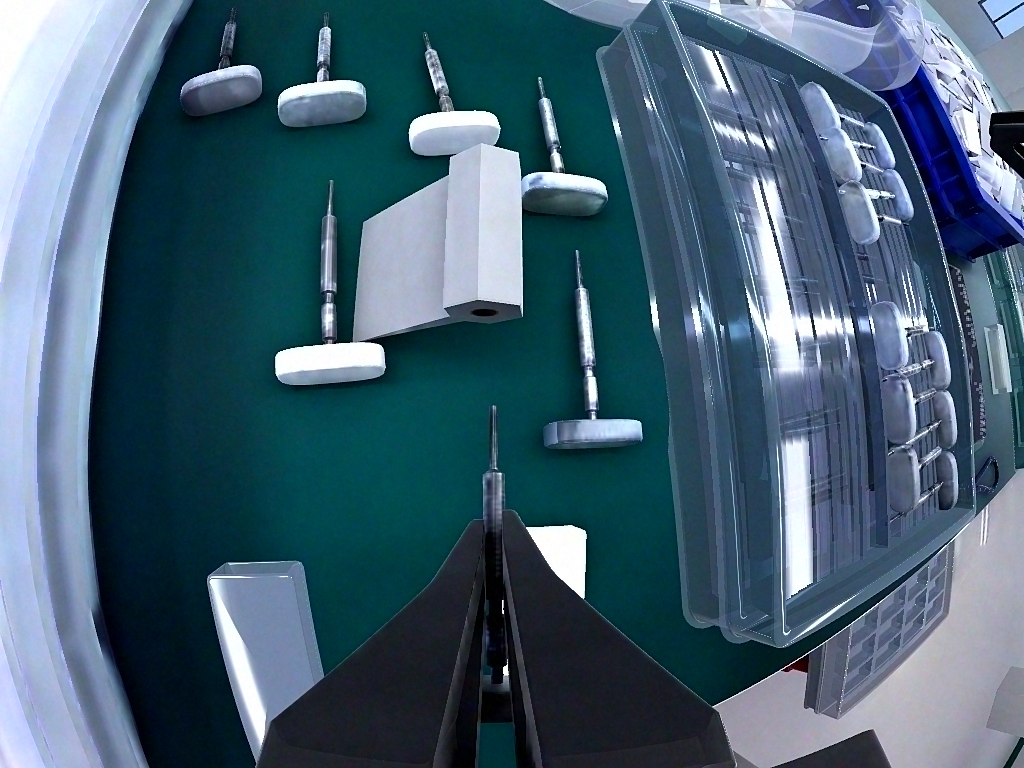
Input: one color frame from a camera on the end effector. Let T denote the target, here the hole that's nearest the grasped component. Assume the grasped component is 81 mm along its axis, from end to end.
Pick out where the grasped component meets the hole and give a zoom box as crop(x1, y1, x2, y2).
crop(380, 240, 640, 500)
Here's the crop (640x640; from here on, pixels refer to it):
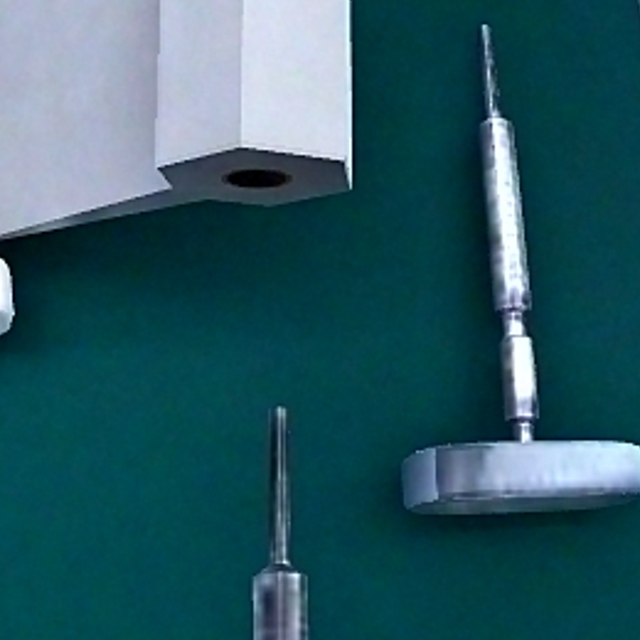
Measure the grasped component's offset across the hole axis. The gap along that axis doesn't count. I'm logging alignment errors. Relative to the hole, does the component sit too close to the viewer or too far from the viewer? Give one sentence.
It sits too far from the viewer.
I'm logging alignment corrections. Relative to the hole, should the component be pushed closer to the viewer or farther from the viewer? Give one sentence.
It should be pushed closer to the viewer.
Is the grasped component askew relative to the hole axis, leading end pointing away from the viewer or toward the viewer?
Away
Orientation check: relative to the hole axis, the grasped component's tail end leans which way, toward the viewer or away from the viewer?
Toward
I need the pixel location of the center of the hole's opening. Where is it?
(256, 179)
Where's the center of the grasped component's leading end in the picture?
(279, 407)
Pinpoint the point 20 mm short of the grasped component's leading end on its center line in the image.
(280, 586)
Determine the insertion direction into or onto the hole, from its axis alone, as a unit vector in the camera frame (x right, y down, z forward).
[-0.01, -0.99, 0.14]
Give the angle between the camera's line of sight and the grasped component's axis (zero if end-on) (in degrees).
69.8 degrees
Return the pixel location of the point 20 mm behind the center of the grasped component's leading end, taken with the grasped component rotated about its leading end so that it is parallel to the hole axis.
(279, 589)
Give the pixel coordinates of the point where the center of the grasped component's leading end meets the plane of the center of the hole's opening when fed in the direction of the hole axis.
(279, 186)
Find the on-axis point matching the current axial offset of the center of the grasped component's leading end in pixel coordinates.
(255, 405)
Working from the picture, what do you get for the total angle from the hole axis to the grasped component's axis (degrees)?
15.1 degrees
